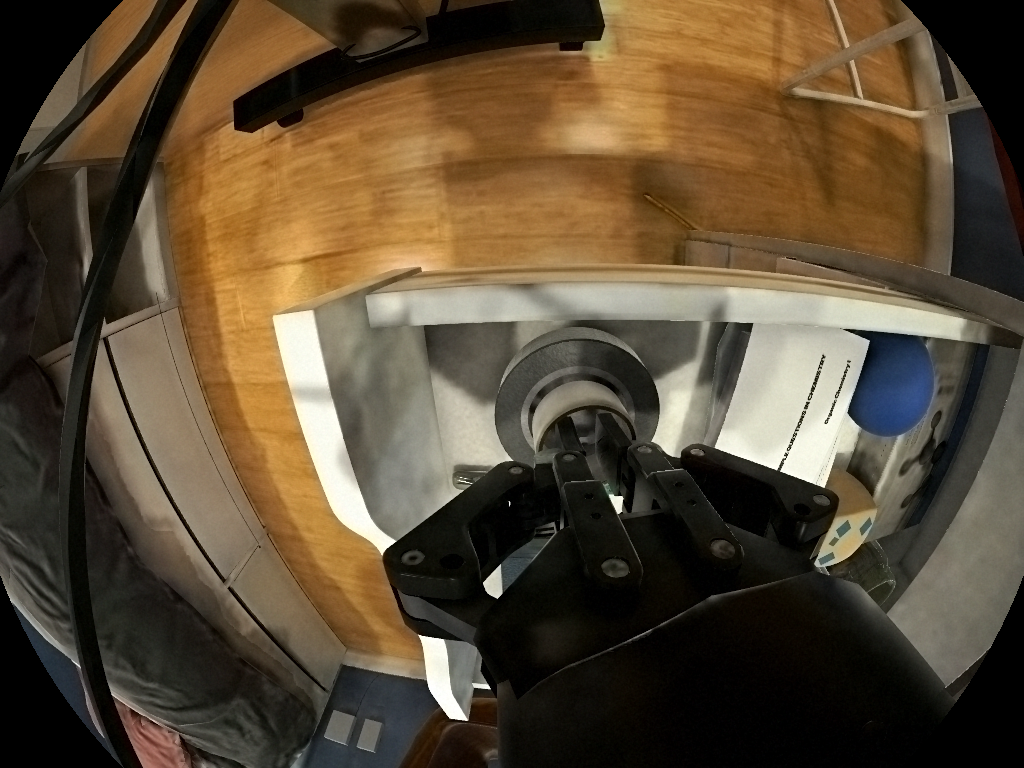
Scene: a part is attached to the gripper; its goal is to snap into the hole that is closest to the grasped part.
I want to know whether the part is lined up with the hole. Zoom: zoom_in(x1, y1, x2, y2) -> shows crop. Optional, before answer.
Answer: zoom_in(510, 330, 680, 500)
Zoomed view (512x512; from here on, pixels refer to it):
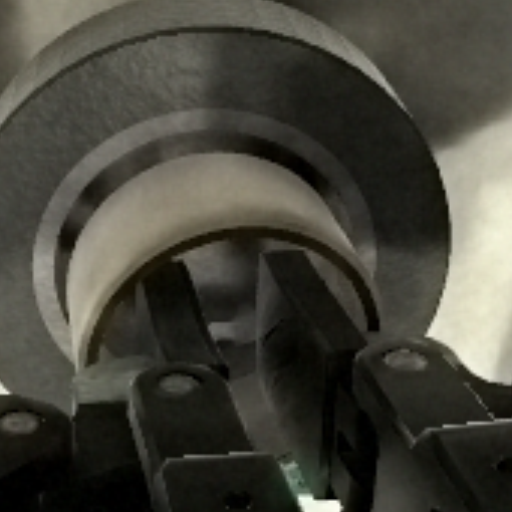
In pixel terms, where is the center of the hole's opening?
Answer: (205, 271)
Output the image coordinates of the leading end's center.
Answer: (207, 283)
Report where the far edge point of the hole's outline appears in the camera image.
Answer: (223, 394)
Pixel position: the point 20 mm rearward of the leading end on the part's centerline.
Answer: (232, 351)
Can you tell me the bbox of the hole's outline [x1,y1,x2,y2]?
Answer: [53, 130, 354, 396]
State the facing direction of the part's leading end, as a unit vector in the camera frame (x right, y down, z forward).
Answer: [-0.02, -0.39, 0.92]
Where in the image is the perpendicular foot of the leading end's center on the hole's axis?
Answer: (207, 279)
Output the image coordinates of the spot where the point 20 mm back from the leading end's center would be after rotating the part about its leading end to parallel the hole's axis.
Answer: (217, 353)
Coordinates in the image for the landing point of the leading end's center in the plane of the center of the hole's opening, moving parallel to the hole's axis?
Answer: (206, 275)
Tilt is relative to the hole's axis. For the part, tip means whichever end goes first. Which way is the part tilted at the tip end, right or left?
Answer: Left
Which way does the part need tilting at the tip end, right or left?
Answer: Right
